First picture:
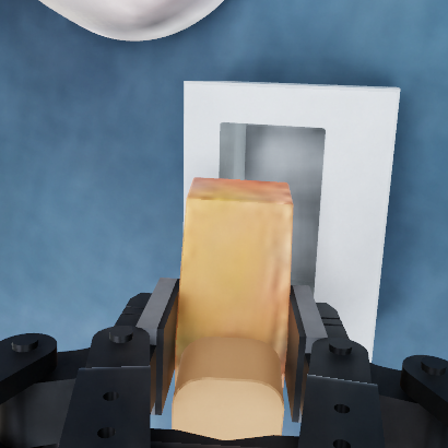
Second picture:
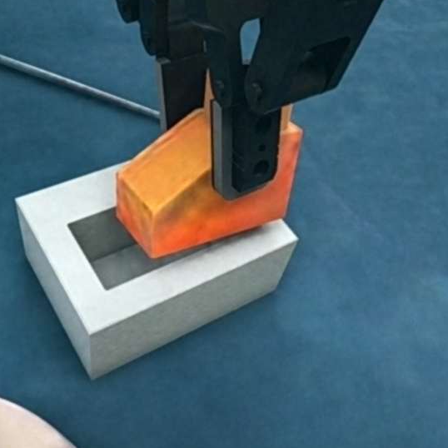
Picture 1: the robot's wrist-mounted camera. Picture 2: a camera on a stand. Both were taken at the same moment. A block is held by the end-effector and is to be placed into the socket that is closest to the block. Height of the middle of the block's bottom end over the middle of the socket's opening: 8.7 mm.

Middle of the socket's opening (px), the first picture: (267, 222)
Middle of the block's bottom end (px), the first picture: (235, 267)
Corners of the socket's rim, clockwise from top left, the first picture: (219, 121), (325, 128), (312, 319), (216, 304)
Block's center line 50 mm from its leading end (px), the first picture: (230, 356)
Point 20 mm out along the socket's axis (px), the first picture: (252, 239)
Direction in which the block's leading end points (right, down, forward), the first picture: [0.01, -0.35, 0.94]
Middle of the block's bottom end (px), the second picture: (202, 216)
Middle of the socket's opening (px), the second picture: (159, 227)
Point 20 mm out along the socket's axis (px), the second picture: (164, 194)
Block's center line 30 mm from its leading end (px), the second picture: (208, 149)
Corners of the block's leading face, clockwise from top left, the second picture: (115, 215), (243, 181), (285, 217), (151, 258)
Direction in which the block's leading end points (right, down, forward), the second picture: [-0.07, 0.79, 0.61]
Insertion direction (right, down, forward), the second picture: [-0.13, 0.59, 0.80]
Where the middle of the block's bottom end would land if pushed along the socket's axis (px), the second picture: (199, 229)
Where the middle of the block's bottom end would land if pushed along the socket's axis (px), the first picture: (242, 258)
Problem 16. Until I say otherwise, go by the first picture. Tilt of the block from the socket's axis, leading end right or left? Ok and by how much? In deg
Left, 14.8°
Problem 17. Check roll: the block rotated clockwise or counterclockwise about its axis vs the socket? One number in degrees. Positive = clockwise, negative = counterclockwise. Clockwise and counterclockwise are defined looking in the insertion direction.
2.3
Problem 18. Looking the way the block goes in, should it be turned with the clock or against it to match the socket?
Against it
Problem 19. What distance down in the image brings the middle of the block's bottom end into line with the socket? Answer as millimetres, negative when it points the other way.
-13.9
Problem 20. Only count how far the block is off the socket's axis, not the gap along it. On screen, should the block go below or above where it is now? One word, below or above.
above
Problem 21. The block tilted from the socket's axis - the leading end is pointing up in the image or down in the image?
Up
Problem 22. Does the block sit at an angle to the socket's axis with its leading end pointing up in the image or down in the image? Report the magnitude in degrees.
Up, 6.2°
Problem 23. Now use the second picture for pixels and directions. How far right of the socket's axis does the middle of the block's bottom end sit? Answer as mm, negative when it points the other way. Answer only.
16.2
